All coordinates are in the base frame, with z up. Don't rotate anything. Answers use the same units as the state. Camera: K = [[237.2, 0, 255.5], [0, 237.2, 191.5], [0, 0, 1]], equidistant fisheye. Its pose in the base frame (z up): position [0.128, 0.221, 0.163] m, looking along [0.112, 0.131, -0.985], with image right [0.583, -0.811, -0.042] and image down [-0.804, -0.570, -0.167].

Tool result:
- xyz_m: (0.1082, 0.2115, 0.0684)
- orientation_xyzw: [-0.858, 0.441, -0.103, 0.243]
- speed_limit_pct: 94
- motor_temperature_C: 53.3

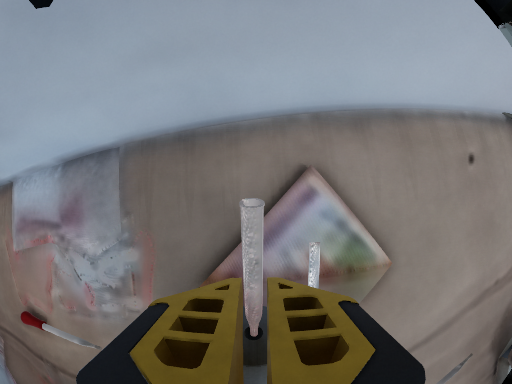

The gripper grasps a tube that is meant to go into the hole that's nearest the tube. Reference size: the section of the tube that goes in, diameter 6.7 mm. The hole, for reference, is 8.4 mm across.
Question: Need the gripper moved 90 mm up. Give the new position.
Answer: (0.1082, 0.2115, 0.1584)
